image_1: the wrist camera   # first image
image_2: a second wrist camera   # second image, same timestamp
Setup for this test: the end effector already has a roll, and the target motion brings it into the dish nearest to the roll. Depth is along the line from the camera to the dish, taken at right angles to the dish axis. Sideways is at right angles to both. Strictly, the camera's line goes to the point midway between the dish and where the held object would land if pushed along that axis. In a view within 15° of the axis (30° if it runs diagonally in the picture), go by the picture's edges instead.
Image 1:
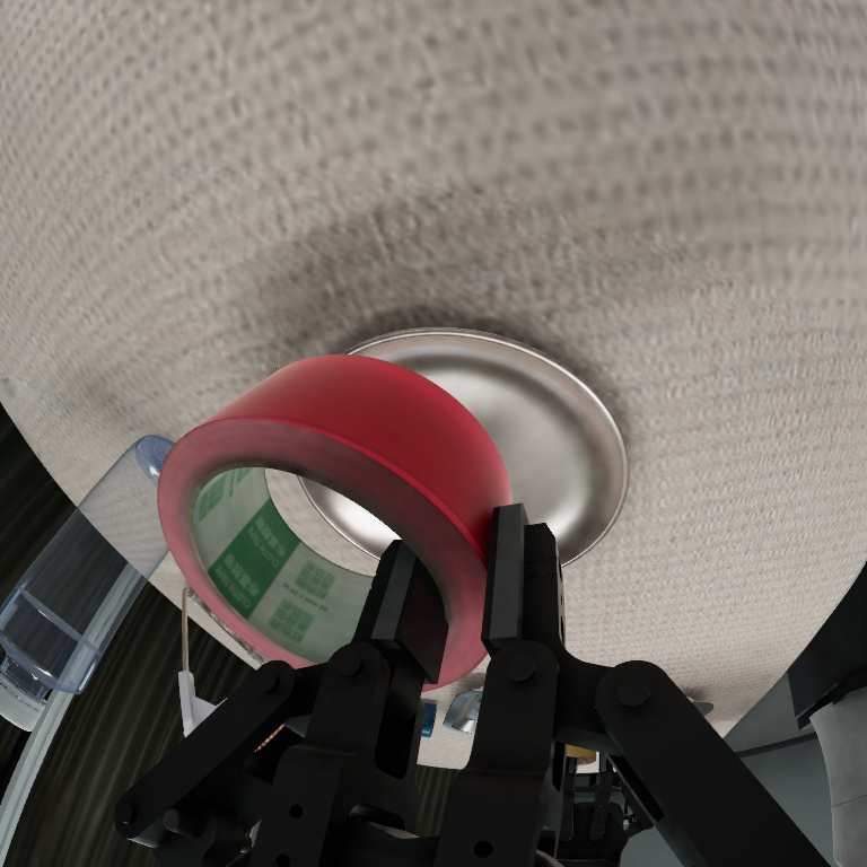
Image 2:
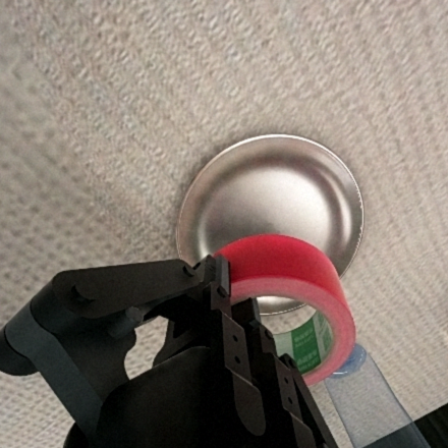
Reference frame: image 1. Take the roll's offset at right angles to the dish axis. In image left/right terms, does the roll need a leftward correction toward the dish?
No

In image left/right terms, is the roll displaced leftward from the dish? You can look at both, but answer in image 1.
Yes

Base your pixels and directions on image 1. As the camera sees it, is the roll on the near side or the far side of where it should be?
the near side

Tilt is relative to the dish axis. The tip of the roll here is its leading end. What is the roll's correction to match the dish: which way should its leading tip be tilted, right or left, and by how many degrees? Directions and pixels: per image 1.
Left, 4 degrees

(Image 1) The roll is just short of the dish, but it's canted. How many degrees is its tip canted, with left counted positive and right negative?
-4°

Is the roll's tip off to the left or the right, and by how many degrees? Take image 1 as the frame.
The right, 4°

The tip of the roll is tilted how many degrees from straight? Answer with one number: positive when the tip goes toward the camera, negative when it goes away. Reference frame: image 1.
-10°
